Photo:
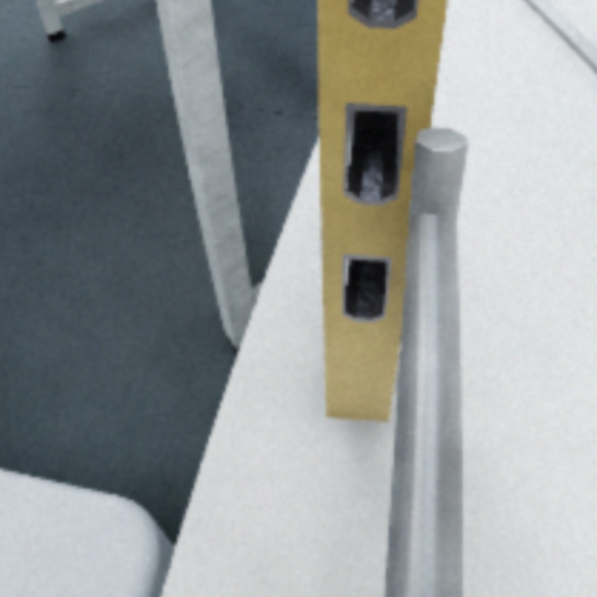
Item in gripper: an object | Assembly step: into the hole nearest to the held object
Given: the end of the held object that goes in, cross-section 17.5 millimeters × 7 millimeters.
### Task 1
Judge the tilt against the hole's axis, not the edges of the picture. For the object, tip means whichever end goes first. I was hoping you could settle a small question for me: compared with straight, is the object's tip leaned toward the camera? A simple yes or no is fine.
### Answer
No
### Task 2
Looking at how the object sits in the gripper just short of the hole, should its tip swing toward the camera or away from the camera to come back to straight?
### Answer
Its tip should swing 12.2° toward the camera.
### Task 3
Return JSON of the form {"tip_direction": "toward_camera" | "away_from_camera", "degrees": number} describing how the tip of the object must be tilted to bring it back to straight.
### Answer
{"tip_direction": "toward_camera", "degrees": 12.2}
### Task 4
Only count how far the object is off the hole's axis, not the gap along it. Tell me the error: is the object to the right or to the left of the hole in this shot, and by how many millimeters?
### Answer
To the right, 9.4 millimeters
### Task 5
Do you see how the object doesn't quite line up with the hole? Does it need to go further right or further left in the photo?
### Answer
It needs to go further left.
